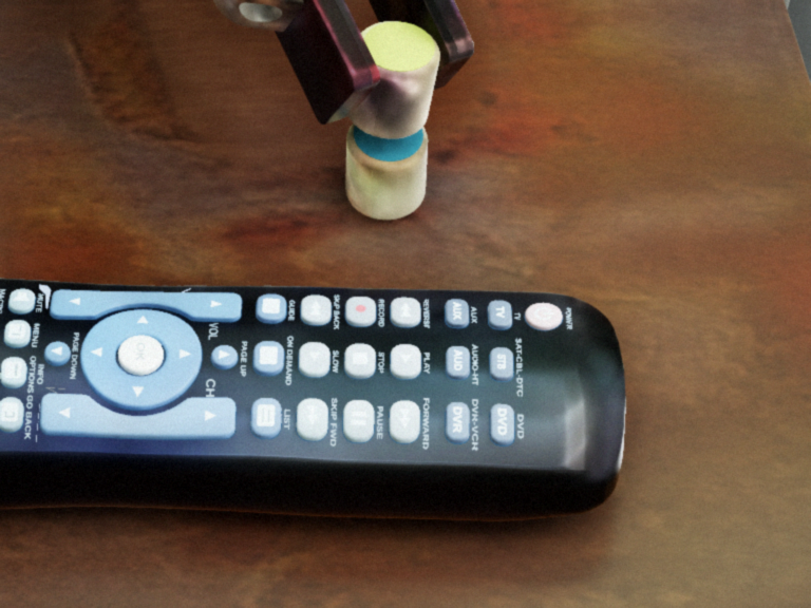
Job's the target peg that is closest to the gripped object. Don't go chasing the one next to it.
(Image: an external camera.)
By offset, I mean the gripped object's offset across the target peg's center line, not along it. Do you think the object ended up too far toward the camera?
No
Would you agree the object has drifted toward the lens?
No
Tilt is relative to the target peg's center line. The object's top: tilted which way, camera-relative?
Away from the camera.
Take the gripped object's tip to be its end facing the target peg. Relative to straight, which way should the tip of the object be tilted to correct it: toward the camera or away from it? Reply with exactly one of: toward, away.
away
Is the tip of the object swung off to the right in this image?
No.
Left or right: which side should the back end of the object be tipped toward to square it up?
Left
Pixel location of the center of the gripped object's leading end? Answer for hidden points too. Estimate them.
[385, 112]
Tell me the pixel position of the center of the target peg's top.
[387, 137]
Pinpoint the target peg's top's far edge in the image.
[388, 106]
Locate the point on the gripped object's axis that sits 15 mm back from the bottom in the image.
[395, 61]
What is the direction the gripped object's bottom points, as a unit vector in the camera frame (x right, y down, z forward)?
[-0.15, 0.69, 0.71]
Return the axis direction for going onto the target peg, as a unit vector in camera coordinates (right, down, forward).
[-0.03, 0.61, 0.79]
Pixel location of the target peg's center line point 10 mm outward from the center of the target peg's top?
[388, 107]
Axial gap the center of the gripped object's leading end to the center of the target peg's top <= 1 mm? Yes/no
No
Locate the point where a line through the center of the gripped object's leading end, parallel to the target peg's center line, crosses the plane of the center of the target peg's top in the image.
[385, 131]
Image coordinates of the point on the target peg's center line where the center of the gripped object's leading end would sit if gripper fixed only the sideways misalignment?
[387, 117]
